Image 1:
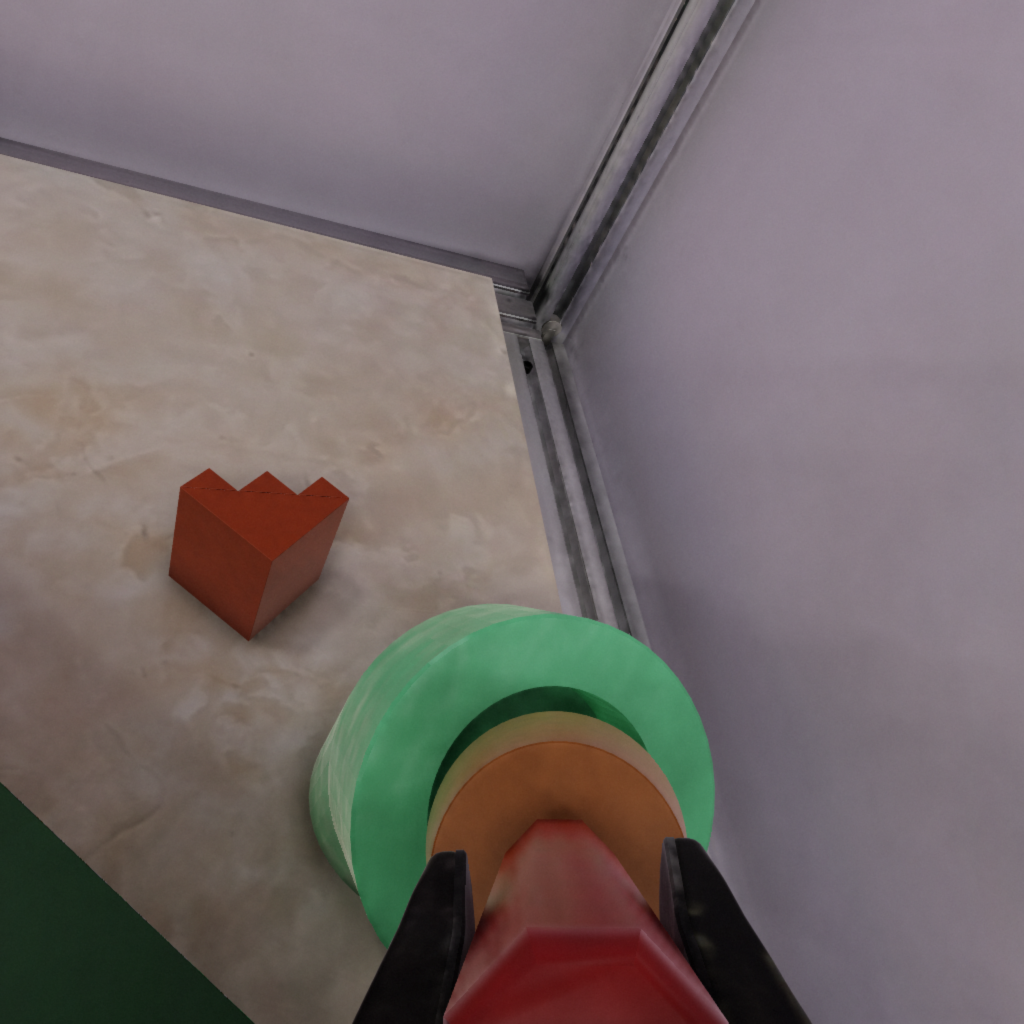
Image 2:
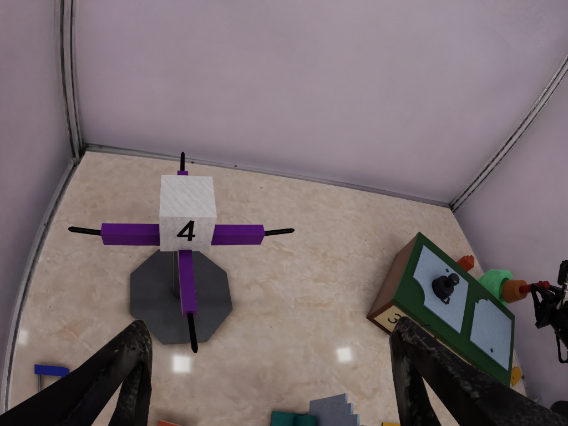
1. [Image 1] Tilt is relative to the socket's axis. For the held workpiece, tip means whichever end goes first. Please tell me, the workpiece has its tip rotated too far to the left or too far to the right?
Too far to the right.
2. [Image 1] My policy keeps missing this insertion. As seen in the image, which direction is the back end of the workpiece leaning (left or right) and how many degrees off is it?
Left, 21 degrees
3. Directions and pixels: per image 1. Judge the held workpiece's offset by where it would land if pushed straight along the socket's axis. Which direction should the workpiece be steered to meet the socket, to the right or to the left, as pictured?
It should be steered to the right.
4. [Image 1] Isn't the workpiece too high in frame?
No
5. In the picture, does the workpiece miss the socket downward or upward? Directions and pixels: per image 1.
It misses downward in the picture.
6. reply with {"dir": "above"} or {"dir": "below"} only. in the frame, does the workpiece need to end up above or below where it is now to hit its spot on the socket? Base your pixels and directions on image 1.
{"dir": "above"}
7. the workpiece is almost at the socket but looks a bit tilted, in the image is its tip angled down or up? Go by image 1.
its tip is angled down.
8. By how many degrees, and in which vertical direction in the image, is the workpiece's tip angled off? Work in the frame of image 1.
14° down
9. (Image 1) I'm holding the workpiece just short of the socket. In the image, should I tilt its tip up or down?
Up
